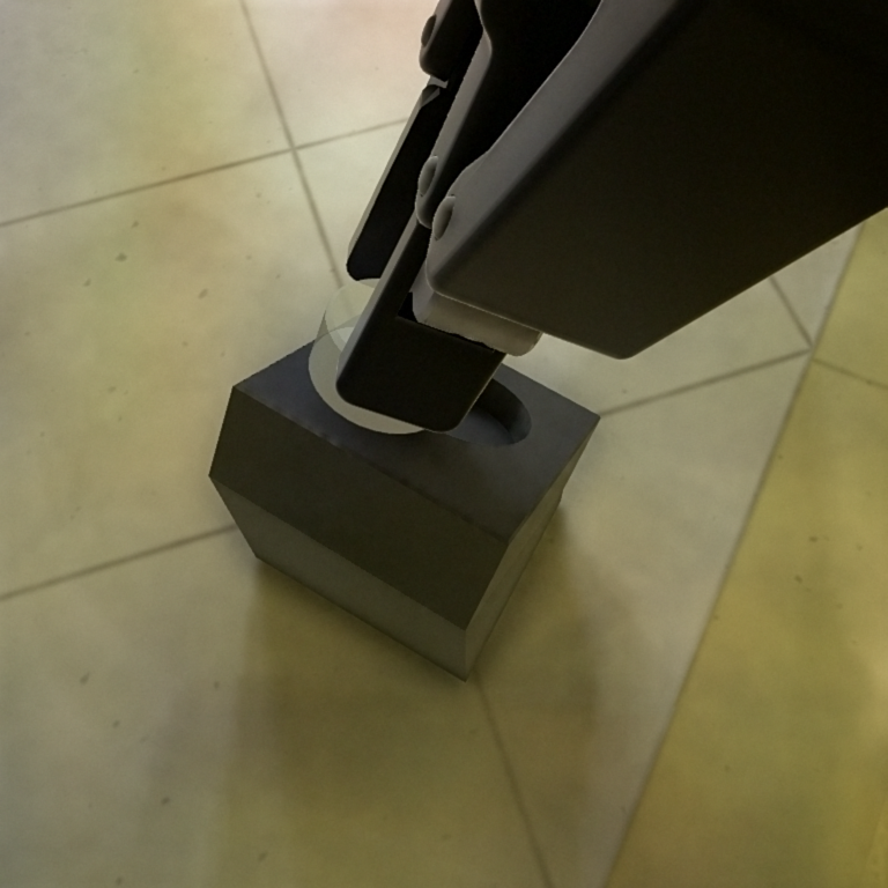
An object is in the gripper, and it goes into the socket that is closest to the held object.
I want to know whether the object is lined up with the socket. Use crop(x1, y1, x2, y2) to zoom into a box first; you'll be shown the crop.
crop(80, 40, 630, 590)
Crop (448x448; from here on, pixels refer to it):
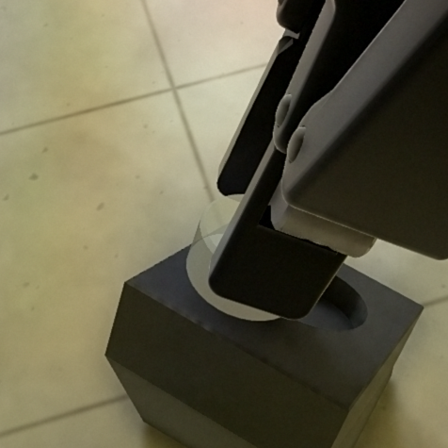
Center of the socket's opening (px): (311, 293)

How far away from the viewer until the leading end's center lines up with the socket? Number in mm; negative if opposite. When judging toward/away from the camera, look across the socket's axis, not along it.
15.1

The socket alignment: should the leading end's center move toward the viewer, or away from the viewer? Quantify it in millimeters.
15.1 mm away
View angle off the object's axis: 48°

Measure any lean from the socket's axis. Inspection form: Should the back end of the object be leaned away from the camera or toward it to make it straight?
The back end should be leaned 13° away from the camera.
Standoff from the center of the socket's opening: 6.1 mm
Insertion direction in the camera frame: [-0.34, 0.79, 0.52]
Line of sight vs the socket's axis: 62°
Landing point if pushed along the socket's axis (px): (236, 296)
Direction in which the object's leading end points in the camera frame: [-0.33, 0.64, 0.69]

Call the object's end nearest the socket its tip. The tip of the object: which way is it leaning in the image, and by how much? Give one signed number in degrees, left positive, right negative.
3°
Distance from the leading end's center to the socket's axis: 22.2 mm
